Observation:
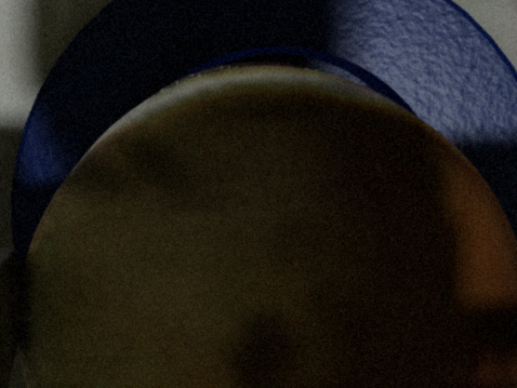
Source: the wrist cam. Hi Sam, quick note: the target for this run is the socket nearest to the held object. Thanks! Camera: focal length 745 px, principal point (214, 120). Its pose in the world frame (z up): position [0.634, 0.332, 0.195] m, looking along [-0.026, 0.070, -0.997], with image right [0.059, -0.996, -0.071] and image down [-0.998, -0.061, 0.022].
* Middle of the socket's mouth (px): (277, 215)
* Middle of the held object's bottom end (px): (258, 242)
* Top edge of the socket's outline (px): (277, 45)
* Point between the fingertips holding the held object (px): (260, 282)
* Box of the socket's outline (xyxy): [110, 46, 450, 383]
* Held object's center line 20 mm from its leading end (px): (265, 284)
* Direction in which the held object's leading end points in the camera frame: [0.01, -0.17, 0.99]
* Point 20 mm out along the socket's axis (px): (278, 232)
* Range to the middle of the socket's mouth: 16.0 cm
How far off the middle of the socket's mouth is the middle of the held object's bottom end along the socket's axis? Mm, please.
Hard to tell when looking along the axis: about 6 to 23 mm. A look from the side would help.
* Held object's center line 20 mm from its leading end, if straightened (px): (257, 266)
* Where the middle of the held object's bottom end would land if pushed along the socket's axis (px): (259, 226)
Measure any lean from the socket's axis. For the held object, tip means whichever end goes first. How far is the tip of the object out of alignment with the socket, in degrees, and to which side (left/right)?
4 degrees, left
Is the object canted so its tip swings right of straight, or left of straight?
Left
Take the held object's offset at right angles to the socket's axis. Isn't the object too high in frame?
No
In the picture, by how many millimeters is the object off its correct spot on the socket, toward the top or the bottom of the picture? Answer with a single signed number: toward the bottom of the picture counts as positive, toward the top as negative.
+2 mm
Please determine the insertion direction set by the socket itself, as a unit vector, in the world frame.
[0.00, 0.00, -1.00]
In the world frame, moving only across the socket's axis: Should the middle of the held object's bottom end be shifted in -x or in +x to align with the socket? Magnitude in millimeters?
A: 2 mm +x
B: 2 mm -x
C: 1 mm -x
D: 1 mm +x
A
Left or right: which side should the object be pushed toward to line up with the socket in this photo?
right
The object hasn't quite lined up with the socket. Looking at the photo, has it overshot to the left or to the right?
It has overshot to the left.
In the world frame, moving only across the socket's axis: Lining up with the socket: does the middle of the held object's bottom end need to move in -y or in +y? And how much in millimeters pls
-y, 4 mm
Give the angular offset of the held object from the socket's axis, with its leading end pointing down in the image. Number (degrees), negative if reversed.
-9
